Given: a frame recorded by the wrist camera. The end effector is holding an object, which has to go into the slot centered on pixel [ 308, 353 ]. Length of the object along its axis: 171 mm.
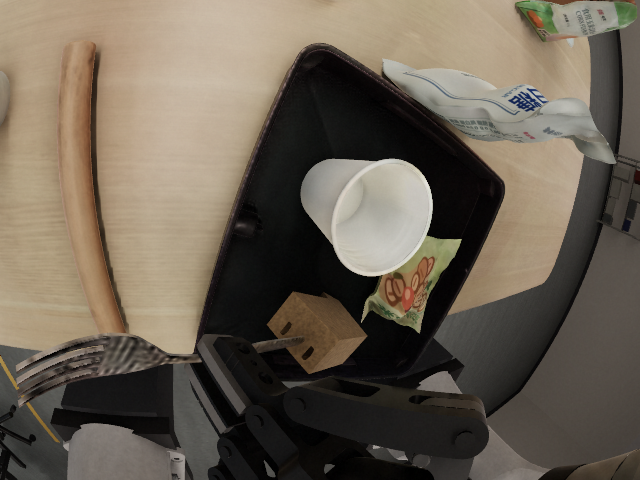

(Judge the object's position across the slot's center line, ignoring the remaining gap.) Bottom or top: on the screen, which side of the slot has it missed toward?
top
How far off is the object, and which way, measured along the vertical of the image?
9.9 mm toward the top
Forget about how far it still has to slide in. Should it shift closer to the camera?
Yes
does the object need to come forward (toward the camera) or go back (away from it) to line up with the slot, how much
forward, 1.8 mm
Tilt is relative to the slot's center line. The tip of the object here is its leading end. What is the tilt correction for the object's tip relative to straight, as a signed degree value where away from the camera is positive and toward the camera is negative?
-2°
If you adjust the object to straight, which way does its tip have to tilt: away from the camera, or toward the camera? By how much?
Toward the camera, 2 degrees
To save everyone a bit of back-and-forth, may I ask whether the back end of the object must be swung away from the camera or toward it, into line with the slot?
Away
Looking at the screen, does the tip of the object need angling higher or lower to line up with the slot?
Lower
